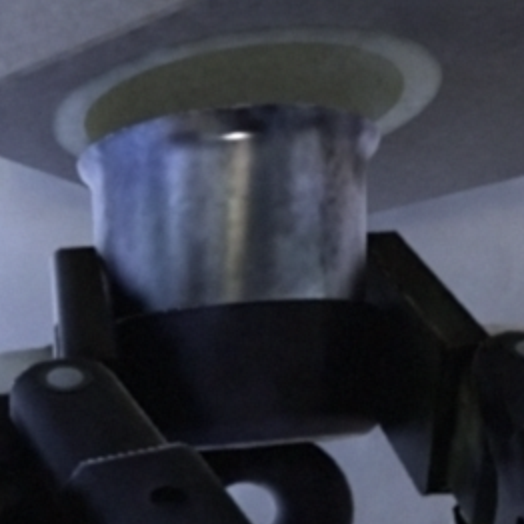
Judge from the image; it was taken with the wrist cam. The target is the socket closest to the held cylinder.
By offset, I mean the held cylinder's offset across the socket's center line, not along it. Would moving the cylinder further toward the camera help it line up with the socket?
Yes

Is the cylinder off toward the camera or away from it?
away

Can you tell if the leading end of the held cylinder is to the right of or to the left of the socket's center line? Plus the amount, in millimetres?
Left, 3 mm

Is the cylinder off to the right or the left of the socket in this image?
The left
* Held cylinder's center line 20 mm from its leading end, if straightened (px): [234, 288]
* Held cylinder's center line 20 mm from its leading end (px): [233, 290]
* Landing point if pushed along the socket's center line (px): [223, 130]
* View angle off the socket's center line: 68.1°
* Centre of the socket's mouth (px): [240, 112]

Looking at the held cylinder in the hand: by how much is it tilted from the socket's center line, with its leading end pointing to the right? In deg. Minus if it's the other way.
0.7

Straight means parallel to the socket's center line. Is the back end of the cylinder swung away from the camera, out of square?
Yes

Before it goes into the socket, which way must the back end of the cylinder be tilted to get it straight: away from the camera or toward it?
The back end must be tilted 2.9° toward the camera.
